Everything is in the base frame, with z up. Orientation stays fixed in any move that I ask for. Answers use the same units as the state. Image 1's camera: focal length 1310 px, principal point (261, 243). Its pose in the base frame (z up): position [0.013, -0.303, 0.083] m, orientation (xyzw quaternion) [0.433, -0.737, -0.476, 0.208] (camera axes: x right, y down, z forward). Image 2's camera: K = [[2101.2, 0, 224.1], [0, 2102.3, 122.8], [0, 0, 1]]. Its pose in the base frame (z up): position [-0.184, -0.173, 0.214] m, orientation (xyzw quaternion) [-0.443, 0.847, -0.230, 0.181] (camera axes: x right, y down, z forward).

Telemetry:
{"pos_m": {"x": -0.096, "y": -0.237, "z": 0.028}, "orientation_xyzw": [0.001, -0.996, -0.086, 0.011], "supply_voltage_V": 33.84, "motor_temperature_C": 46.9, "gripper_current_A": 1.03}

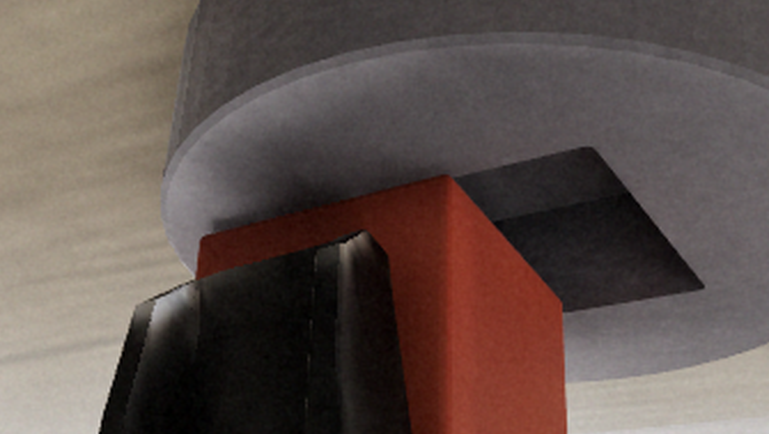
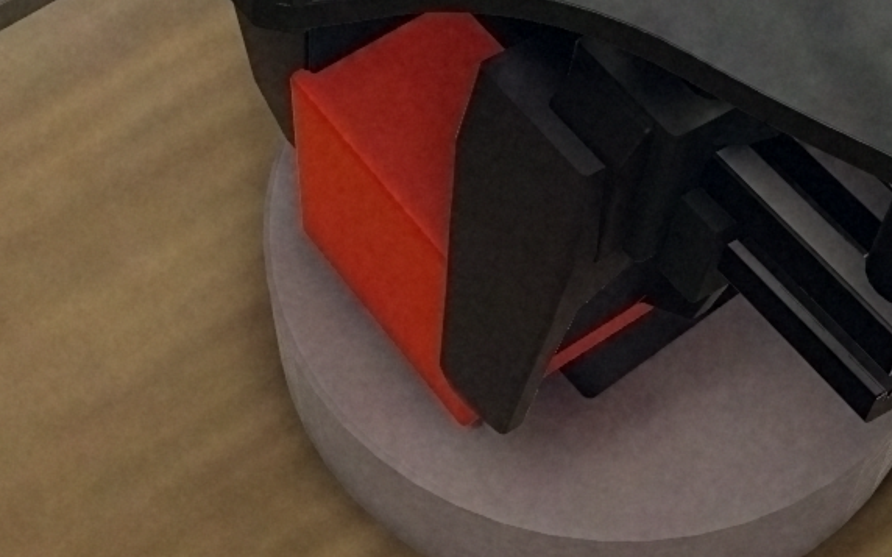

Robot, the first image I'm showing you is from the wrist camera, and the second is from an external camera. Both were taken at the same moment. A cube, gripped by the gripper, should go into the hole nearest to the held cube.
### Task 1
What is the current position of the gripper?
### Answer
{"x": -0.096, "y": -0.237, "z": 0.028}

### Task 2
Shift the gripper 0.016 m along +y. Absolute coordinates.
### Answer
{"x": -0.096, "y": -0.221, "z": 0.028}
